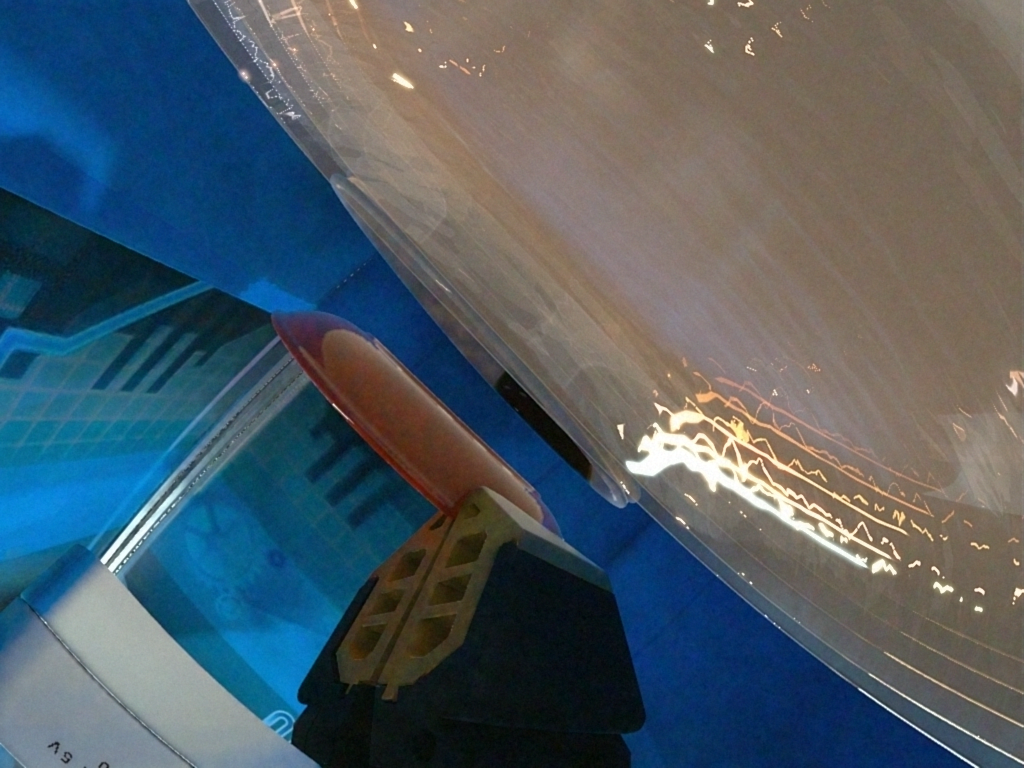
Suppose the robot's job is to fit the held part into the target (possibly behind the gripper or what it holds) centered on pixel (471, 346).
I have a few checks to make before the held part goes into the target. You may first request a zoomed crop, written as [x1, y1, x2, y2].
[190, 40, 740, 590]
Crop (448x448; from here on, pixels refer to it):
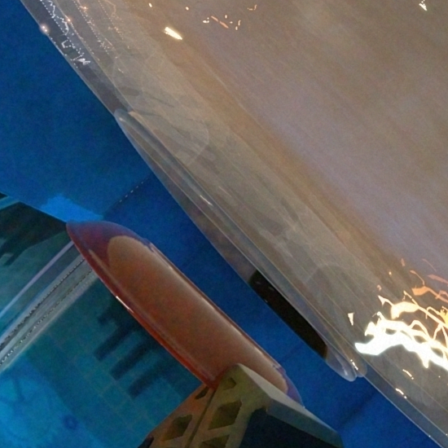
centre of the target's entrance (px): x=229, y=249
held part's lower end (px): x=215, y=304
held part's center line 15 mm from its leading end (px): x=193, y=327
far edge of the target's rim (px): x=226, y=258
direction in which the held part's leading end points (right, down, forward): [0.68, -0.72, 0.12]
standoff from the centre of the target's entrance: 0.0214 m
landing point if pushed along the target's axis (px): x=248, y=274

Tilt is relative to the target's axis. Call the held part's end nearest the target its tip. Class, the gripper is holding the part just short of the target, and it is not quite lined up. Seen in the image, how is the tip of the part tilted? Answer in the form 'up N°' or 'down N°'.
up 4°

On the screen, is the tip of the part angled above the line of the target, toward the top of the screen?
Yes

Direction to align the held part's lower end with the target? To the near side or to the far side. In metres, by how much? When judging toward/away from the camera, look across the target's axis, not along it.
Can't tell exactly from this view: probably between 0.0350 m to the near side and 0.0120 m to the near side. I'd look again from closer, or from another side.

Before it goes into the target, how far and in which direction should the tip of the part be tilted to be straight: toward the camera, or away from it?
3° toward the camera
